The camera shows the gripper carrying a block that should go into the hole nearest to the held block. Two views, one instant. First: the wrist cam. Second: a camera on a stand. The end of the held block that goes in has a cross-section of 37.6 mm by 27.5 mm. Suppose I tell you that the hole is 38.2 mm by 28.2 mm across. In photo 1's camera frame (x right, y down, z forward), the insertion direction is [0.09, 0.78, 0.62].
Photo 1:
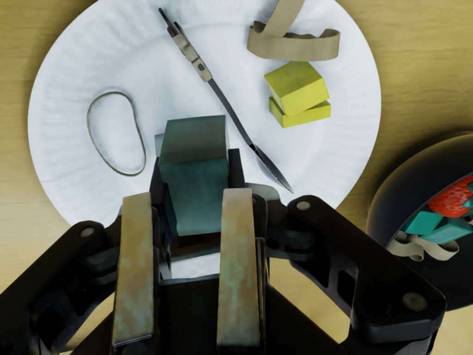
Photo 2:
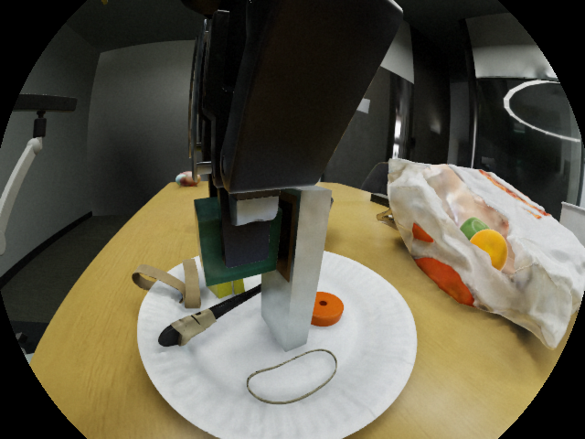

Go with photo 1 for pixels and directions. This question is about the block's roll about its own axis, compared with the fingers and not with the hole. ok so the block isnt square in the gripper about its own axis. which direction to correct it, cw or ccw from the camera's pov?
ccw
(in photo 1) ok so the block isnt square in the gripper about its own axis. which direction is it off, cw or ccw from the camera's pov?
cw
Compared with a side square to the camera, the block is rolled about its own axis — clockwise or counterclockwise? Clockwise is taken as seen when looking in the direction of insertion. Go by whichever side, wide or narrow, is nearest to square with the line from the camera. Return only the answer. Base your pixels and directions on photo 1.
Clockwise
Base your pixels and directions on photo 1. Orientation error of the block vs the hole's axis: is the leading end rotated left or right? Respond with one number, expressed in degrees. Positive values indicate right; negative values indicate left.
1
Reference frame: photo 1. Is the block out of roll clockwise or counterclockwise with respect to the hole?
Clockwise
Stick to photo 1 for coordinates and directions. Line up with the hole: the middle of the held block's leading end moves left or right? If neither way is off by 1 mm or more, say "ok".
Left
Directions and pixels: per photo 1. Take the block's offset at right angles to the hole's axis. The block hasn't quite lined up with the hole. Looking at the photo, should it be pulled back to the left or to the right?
It should be pulled back to the left.
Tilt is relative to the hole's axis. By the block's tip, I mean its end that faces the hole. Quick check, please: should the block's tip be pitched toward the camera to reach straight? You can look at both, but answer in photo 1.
No
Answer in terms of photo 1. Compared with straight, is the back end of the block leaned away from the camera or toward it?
Away from the camera
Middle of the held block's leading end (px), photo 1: (208, 208)
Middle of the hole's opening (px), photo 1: (202, 214)
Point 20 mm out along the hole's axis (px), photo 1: (196, 182)
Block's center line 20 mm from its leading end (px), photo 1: (201, 175)
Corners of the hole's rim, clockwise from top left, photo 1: (171, 195), (223, 185), (237, 235), (176, 248)
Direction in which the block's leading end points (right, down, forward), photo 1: [0.11, 0.81, 0.58]
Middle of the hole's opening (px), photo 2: (277, 231)
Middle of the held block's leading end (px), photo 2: (269, 229)
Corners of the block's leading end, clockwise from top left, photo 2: (262, 190), (284, 210), (277, 269), (259, 244)
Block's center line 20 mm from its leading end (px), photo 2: (235, 235)
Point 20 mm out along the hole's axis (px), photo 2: (242, 235)
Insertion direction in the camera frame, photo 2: [0.86, -0.08, 0.50]
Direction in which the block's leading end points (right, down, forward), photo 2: [0.86, -0.13, 0.49]
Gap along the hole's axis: 0.003 m
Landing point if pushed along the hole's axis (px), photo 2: (274, 229)
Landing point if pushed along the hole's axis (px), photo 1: (209, 212)
